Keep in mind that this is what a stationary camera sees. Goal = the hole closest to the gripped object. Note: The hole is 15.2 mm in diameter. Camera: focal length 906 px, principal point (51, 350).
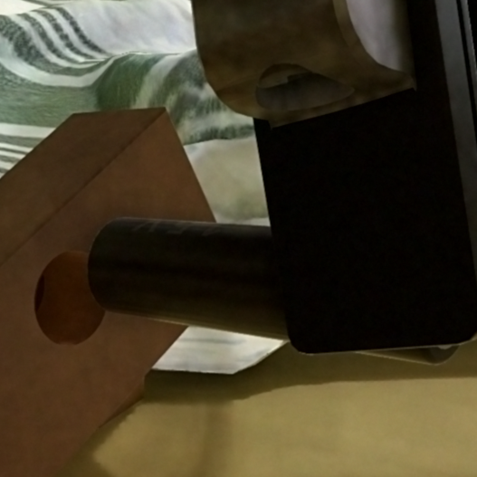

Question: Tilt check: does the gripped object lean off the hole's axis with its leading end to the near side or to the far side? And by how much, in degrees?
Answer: Near side, 6 degrees

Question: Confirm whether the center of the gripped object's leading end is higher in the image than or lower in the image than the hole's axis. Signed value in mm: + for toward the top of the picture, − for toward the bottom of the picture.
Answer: 6.0

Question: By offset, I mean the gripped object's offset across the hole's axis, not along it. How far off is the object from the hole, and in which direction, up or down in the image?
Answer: 6.0 mm up

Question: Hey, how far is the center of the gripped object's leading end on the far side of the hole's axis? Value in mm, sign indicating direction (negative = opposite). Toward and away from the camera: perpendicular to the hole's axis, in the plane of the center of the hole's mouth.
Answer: -1.9

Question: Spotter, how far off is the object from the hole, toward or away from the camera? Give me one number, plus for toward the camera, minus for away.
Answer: +1.9 mm

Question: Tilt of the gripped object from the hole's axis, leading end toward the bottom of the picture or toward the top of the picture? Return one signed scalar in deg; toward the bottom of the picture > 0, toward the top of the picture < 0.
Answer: 1
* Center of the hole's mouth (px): (72, 298)
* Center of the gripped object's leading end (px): (111, 264)
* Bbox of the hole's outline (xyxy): [34, 250, 108, 346]
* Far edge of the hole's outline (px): (107, 303)
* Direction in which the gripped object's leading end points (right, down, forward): [-0.69, -0.15, 0.70]
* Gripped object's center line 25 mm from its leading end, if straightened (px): (242, 281)
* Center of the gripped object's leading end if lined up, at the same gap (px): (114, 306)
